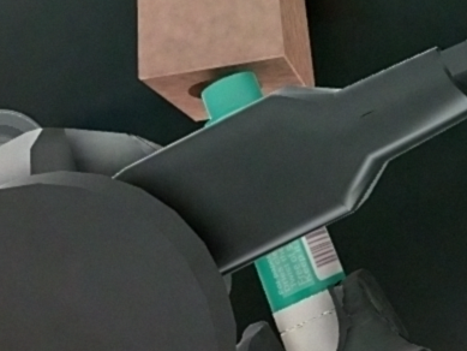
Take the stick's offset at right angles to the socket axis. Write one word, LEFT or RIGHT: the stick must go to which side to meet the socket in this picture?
LEFT
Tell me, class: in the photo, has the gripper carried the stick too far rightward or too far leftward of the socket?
It has carried it too far rightward.
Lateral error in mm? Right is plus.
0.8 mm
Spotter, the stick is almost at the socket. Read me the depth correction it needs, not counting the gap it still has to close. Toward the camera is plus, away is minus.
-15.2 mm
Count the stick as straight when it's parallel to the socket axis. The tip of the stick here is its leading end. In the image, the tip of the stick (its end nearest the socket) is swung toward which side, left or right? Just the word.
left
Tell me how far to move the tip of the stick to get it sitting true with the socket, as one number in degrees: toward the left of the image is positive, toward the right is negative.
-17°
